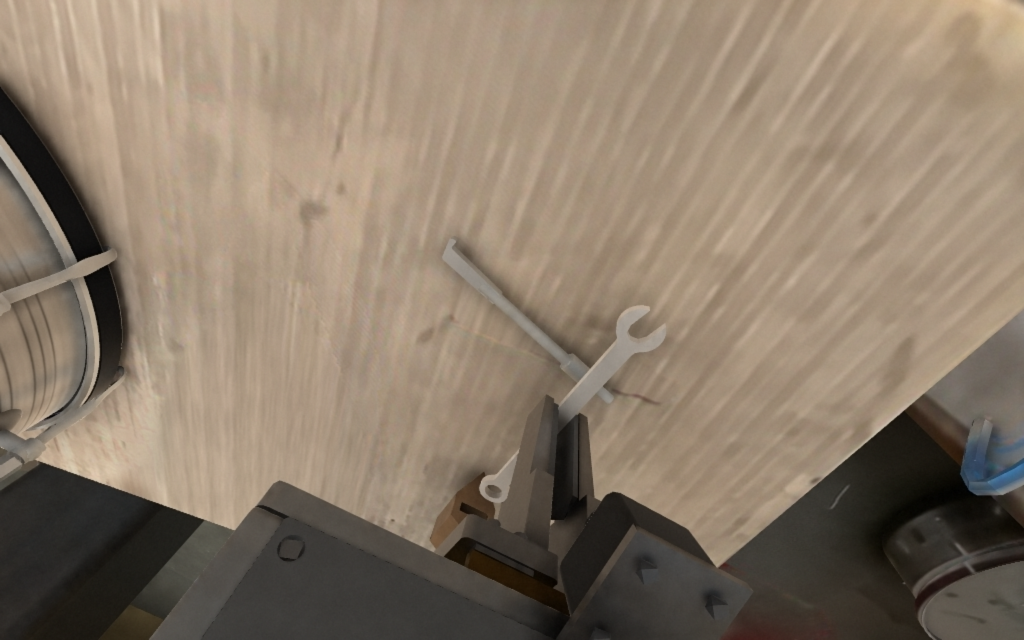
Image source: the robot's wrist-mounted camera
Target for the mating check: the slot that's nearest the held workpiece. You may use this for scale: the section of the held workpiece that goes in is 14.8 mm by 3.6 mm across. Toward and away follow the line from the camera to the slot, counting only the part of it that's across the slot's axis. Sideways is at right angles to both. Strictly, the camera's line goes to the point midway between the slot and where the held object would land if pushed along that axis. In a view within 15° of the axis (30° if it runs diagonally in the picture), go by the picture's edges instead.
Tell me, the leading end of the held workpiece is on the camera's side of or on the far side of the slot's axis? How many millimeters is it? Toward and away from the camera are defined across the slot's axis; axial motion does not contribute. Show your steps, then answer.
Leading end at (487, 496), slot at (474, 512)
Gap along the axis ≈ 19.6 mm
Pushed straight in, it lands at (470, 515)
Its miss has a component of 4.6 px towards the camera
Scale that way ≈ 1.61 px/mm
Offset = 4.6 / 1.61 = 2.9 mm
Final answer: Camera's side, 2.9 mm
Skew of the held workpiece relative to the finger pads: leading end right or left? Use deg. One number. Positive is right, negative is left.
0
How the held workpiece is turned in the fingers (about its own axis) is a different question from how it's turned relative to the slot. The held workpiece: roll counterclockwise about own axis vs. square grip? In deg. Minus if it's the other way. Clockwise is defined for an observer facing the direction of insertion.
-7
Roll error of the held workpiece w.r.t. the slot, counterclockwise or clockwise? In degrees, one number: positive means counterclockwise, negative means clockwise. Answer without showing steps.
-7
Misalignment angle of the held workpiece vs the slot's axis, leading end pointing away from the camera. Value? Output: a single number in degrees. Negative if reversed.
0
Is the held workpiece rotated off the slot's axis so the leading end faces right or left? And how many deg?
Left, 1°
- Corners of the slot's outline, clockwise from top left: (461, 501), (488, 514), (486, 523), (459, 510)
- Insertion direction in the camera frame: [-0.48, 0.73, 0.48]
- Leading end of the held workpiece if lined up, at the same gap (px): (490, 493)
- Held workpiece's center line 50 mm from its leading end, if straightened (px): (538, 438)
